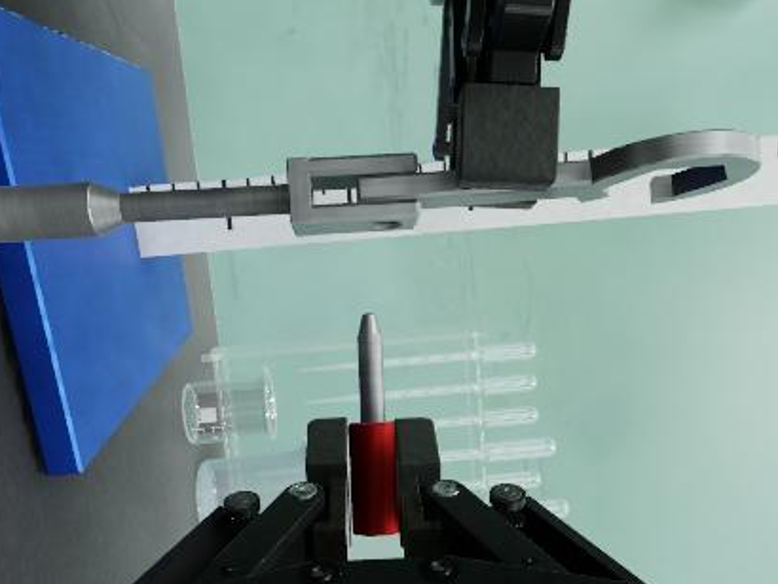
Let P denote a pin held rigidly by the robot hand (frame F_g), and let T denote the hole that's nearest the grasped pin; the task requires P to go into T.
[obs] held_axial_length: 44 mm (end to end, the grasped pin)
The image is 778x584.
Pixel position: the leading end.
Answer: (368, 314)

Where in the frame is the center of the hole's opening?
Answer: (385, 225)

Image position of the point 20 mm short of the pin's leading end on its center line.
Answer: (372, 413)

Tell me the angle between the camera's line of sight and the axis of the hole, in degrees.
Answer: 76.8°

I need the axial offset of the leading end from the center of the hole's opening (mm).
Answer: 18.5 mm

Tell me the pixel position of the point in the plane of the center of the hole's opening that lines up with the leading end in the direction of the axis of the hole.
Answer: (363, 221)

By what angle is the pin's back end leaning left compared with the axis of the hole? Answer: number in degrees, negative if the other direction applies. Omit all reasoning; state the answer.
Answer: +1.1

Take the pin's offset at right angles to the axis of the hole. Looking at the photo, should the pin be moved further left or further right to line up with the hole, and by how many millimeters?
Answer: Further right, 4.5 mm

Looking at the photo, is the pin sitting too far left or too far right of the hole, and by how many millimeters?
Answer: Too far left, 4.5 mm

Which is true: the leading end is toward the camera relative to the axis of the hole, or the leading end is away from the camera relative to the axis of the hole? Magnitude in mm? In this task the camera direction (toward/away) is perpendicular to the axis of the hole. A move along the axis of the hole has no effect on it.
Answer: toward, 4.3 mm

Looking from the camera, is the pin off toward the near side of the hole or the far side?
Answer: Near side

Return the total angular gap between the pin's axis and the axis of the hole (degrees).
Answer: 1.3°
